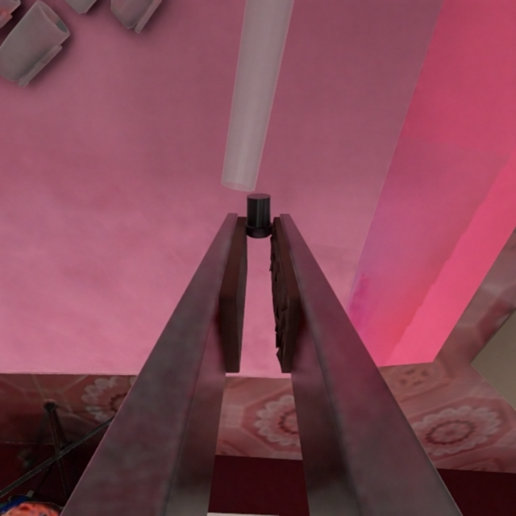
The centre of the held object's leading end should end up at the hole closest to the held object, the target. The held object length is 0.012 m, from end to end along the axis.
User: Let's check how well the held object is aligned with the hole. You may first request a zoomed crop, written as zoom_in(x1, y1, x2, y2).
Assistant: zoom_in(210, 130, 340, 260)
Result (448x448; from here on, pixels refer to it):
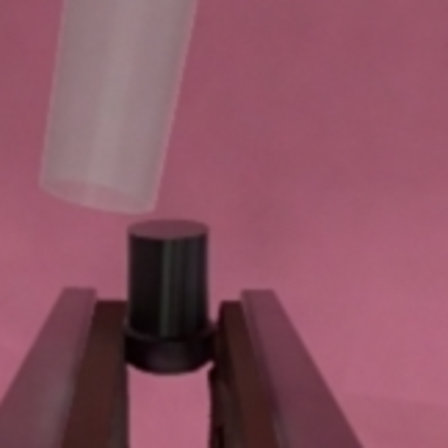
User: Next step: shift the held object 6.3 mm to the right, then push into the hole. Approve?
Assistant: Not yet. That move goes the wrong way. Tilt the held object's back end 13 degrees to the left, pivoting on its leading end. Shift the held object 6.3 mm to the left. Then push it straight in.
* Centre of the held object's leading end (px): [167, 228]
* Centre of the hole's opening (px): [97, 195]
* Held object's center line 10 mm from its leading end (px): [168, 341]
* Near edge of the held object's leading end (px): [167, 238]
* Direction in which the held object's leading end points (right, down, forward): [-0.01, -0.88, -0.48]
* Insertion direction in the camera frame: [0.21, -0.86, -0.47]
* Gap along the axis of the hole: 1.5 mm
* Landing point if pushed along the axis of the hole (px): [171, 210]
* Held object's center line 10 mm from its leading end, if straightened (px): [143, 338]
